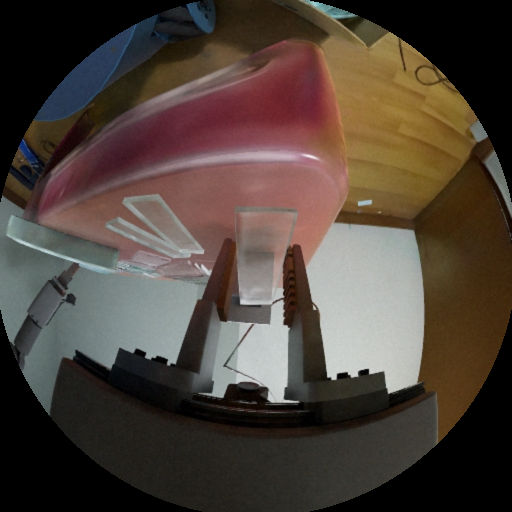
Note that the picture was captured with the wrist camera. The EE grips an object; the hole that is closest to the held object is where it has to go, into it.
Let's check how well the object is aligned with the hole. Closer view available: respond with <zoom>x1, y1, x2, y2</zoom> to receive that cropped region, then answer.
<zoom>170, 230, 350, 410</zoom>
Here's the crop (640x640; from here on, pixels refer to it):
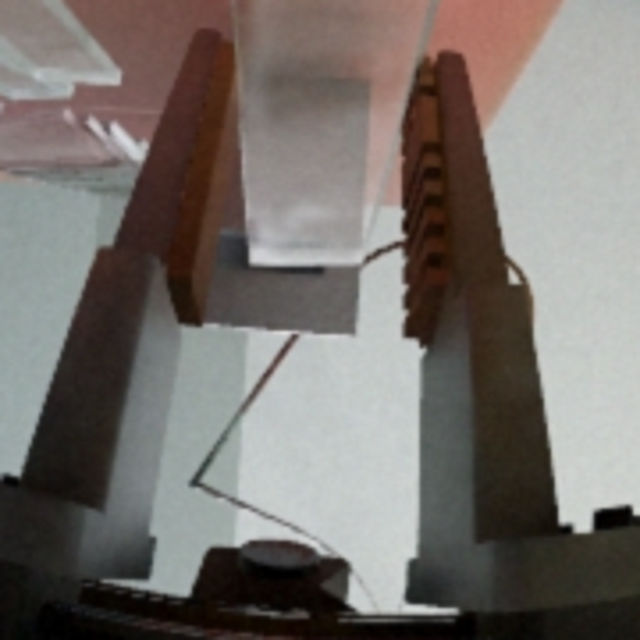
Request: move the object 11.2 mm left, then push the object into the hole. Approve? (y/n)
No. Swing the object's back end 3.2° left and 21.6° toward the bottom of the picture, pivoting on its leading end. Twist it 5.3° clockwise, as seen from its back end. Then make that move, and push it straight in.
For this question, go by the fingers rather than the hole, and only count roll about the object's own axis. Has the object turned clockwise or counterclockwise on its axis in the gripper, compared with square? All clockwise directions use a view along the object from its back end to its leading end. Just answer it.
counterclockwise
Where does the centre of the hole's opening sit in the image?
(259, 251)
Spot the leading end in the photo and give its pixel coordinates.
(306, 257)
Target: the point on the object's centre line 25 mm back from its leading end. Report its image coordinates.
(311, 207)
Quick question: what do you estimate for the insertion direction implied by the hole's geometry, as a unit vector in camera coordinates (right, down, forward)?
[0.02, 0.29, 0.96]
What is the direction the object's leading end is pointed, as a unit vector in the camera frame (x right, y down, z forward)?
[-0.04, 0.62, 0.78]
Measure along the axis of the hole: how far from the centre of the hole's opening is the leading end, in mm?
Unclear when looking along the axis: roughly 1 to 17 mm. A side view would help.
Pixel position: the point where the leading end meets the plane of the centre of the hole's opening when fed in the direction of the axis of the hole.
(306, 257)
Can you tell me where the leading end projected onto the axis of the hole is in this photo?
(258, 250)
